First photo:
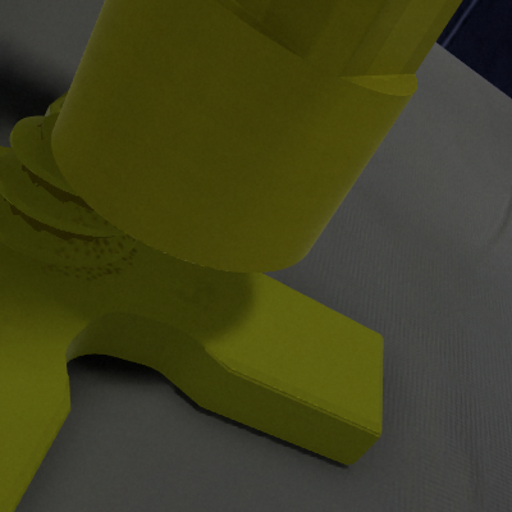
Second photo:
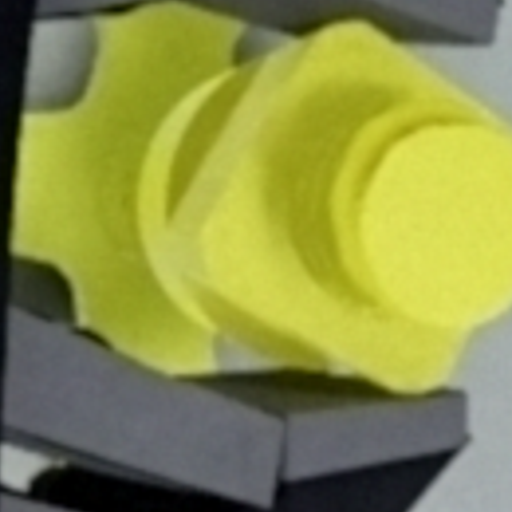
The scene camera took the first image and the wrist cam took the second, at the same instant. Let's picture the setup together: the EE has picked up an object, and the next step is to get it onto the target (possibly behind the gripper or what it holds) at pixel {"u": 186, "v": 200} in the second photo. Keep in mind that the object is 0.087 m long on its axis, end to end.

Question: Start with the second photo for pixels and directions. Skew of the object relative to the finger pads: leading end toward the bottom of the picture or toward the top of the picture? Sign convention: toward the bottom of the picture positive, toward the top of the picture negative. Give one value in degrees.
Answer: 0
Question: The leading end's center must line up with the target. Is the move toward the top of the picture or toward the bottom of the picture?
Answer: up
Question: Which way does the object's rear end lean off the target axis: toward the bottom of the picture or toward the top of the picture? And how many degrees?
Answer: 0 degrees
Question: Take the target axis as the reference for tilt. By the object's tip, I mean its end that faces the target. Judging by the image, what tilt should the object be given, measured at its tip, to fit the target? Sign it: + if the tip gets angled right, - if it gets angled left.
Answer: -4°
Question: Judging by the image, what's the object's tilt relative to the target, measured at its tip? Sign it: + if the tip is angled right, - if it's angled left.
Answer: 4°
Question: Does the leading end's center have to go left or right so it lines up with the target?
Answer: left
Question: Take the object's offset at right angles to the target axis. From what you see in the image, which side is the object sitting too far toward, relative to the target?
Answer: The right
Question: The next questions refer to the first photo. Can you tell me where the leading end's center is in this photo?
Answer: (197, 185)
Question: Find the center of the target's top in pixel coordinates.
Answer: (111, 153)
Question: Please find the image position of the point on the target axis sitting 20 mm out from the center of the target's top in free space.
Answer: (169, 50)
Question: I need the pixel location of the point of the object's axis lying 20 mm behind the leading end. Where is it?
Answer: (250, 85)
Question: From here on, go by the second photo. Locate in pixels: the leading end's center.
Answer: (269, 205)
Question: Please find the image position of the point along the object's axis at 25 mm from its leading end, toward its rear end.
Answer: (304, 206)
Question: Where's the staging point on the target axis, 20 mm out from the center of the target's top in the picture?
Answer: (215, 200)
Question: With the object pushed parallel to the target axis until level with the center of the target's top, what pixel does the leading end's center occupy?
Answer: (265, 205)
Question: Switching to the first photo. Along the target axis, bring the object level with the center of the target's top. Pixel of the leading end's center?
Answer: (190, 196)
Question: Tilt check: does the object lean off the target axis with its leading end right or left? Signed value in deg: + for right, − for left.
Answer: 4
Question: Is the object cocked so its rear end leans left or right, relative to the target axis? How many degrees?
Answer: 4 degrees left
